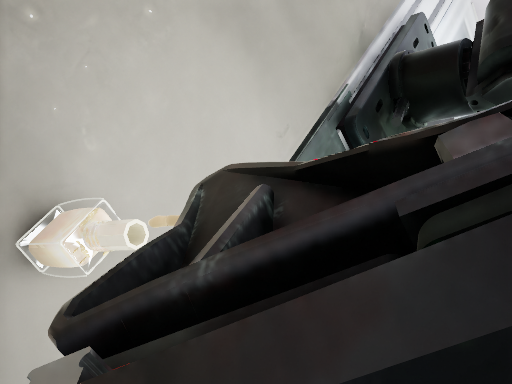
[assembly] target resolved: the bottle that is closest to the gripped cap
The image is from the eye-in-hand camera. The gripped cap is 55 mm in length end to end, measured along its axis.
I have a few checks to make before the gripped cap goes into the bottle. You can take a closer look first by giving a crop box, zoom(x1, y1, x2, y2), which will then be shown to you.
zoom(70, 170, 210, 310)
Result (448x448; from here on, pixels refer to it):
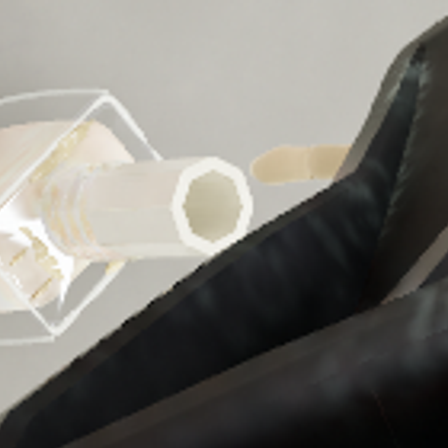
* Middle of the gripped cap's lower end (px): (258, 166)
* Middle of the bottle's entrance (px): (212, 206)
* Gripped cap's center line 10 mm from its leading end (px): (319, 162)
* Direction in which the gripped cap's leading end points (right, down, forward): [-0.73, 0.08, 0.68]
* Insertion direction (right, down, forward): [-0.75, 0.08, 0.65]
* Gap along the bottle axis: 18.8 mm
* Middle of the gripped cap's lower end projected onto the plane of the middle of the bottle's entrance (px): (151, 173)
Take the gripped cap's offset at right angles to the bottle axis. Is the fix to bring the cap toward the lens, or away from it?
Away from the lens, 7.9 mm.
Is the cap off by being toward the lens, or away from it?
Toward the lens, 7.9 mm.
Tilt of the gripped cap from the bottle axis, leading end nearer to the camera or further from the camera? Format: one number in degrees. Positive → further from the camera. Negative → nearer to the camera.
1.8
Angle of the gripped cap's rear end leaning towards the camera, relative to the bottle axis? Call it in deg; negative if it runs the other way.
1.8
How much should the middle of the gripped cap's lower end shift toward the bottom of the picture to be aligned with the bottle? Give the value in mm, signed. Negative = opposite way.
3.9
